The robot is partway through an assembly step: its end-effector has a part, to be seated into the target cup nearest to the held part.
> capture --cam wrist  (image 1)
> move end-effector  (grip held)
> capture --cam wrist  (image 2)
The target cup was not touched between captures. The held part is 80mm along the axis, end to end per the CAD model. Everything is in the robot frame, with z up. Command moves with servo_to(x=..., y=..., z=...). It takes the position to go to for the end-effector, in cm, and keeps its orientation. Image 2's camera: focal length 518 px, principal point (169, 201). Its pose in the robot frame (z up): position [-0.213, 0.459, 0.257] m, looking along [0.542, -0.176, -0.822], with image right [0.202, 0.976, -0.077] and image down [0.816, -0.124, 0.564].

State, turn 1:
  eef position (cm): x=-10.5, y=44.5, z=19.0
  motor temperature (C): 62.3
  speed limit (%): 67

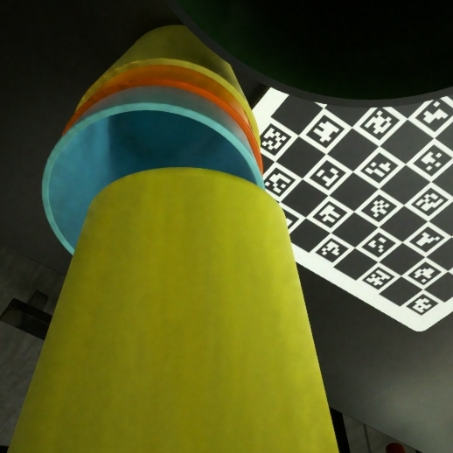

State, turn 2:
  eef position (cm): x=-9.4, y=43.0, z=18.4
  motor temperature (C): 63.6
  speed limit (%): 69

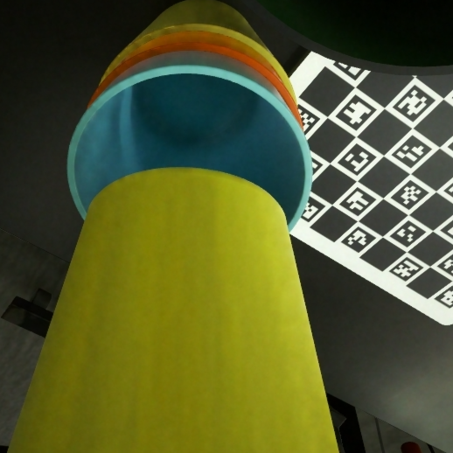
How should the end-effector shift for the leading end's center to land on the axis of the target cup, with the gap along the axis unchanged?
servo_to(x=-9.7, y=43.0, z=18.4)
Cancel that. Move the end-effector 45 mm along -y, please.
servo_to(x=-9.4, y=38.5, z=18.4)
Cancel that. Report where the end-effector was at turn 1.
x=-10.5, y=44.5, z=19.0
